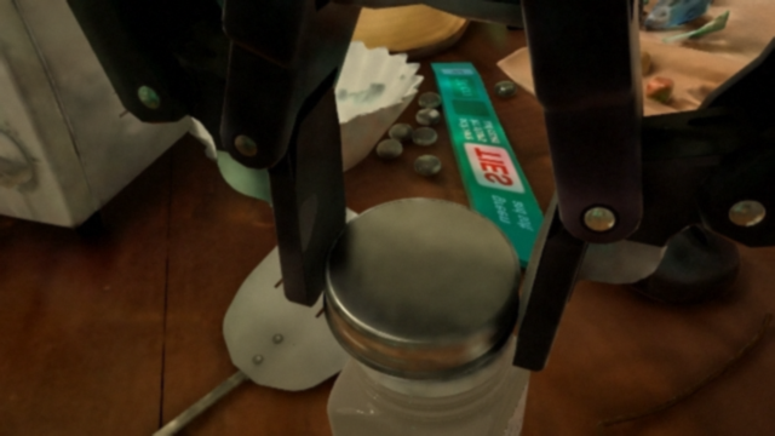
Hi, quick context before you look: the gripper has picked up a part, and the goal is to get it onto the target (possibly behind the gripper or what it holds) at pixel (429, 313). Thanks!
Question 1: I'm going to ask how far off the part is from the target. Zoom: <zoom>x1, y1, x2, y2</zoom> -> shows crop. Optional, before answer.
<zoom>280, 136, 580, 436</zoom>
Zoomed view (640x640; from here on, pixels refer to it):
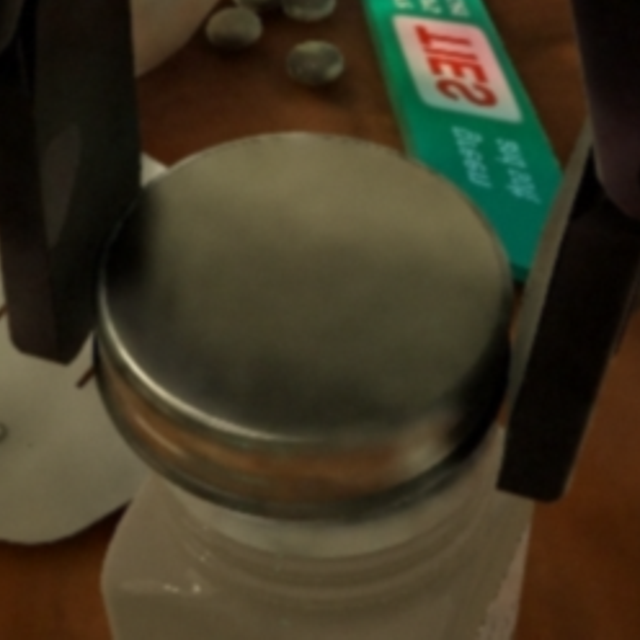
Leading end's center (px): [300, 338]
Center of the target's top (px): [319, 379]
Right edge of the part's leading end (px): [508, 338]
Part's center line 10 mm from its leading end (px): [301, 277]
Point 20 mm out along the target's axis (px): [314, 242]
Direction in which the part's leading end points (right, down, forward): [0.02, 0.72, 0.70]
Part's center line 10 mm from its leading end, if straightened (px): [296, 269]
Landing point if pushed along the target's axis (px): [301, 376]
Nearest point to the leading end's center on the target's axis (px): [317, 341]

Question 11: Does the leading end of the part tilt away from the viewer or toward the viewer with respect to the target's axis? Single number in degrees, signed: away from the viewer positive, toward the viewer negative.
6

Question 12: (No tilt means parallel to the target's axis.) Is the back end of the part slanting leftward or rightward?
It slants rightward.

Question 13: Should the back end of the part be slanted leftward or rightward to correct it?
It should be slanted leftward.

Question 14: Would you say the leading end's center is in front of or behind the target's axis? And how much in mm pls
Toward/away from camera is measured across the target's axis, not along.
Behind, 0.5 mm

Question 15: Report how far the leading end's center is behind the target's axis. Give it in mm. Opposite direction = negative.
0.5
